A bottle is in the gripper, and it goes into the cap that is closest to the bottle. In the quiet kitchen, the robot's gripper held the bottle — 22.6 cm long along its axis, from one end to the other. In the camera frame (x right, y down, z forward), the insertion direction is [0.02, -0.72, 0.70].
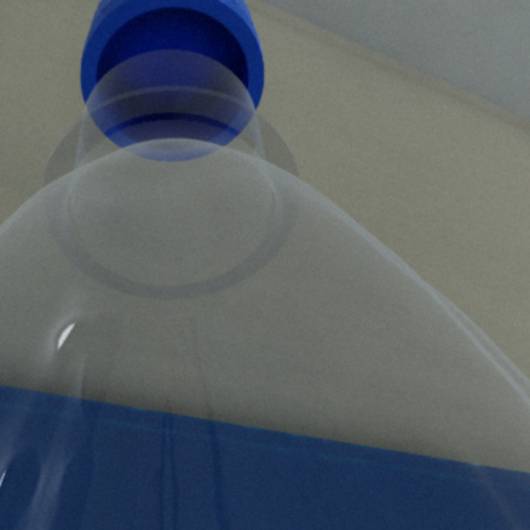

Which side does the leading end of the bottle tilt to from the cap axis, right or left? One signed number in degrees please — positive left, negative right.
+1
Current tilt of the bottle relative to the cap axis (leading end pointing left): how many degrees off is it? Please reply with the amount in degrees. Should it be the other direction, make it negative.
+1
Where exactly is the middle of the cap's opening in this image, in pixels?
(172, 84)
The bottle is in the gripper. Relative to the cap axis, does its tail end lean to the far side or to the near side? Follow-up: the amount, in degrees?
Near side, 1°
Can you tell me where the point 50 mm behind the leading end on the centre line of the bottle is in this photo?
(177, 437)
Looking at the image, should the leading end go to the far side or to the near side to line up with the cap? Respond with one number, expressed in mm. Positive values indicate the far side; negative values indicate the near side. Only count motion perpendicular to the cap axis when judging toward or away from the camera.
+3.4
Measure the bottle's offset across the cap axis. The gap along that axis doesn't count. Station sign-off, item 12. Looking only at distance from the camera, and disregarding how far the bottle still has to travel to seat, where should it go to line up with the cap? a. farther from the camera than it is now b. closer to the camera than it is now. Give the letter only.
a
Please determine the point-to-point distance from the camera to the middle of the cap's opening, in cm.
11.4 cm
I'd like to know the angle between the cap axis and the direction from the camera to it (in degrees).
28°
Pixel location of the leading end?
(169, 134)
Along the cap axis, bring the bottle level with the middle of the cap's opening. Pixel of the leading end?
(169, 65)
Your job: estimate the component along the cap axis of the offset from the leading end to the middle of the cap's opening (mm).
21.2 mm
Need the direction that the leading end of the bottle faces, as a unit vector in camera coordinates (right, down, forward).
[0.00, -0.71, 0.71]
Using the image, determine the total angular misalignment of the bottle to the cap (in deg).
1°
